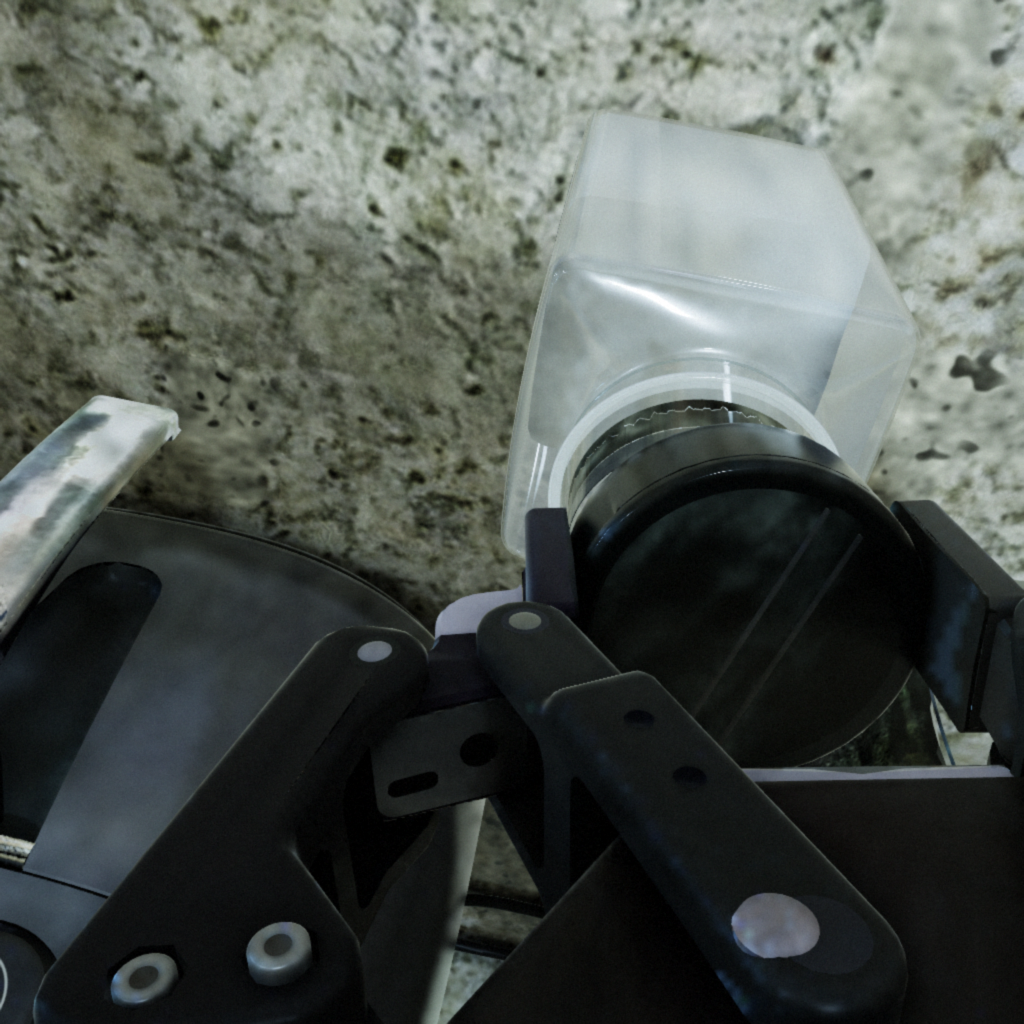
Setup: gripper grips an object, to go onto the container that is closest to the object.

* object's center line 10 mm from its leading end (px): (734, 603)
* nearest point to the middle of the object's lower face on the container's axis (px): (697, 582)
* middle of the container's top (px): (696, 556)
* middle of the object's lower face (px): (723, 576)
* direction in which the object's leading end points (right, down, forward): [0.02, -0.38, 0.92]
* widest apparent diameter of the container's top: 279 px
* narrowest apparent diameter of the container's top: 220 px

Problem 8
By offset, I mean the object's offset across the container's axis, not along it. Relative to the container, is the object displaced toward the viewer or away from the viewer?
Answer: Toward the viewer

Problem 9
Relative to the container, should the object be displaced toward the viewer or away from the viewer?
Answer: Away from the viewer

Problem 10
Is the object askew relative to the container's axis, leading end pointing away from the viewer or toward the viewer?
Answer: away

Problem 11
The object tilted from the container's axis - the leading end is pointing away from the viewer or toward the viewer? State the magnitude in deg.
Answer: 11 degrees away

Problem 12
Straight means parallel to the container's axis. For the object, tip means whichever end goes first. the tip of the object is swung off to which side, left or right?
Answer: left
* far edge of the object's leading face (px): (735, 711)
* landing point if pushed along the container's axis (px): (721, 550)
